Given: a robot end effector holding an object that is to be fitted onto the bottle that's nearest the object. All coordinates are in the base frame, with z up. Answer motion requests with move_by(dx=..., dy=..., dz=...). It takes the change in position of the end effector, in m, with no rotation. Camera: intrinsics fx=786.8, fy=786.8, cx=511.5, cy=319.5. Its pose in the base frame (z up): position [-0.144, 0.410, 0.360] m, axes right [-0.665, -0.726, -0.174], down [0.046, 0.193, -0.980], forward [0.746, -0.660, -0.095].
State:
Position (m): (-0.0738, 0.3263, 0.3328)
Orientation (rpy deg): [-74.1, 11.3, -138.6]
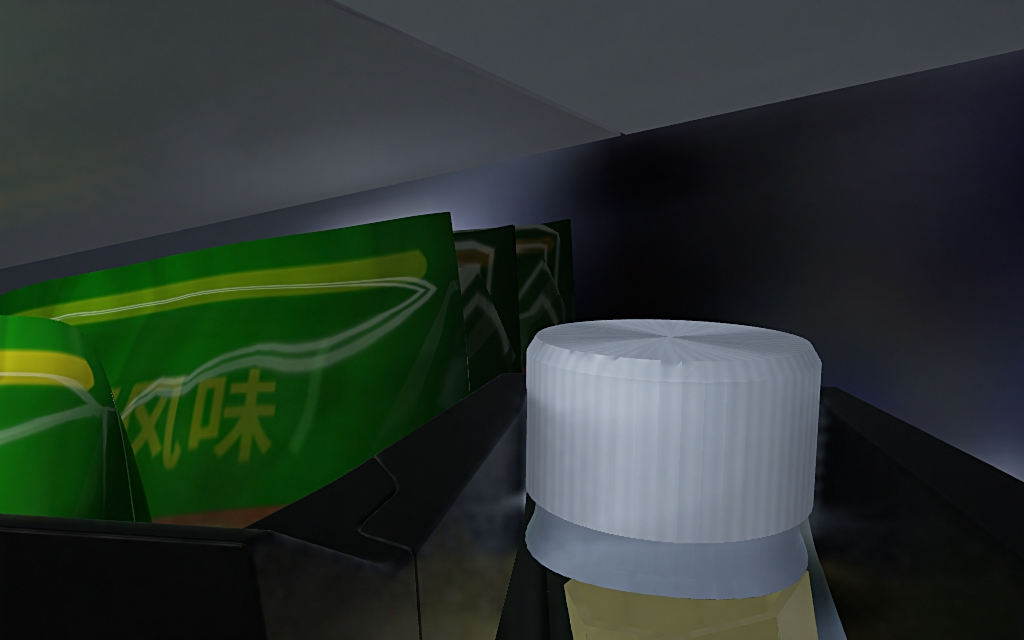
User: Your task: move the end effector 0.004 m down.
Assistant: move_by(dx=0.0000, dy=0.0000, dz=-0.0040)
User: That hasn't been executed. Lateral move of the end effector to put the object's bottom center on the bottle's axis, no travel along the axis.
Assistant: move_by(dx=-0.0026, dy=0.0011, dz=0.0000)
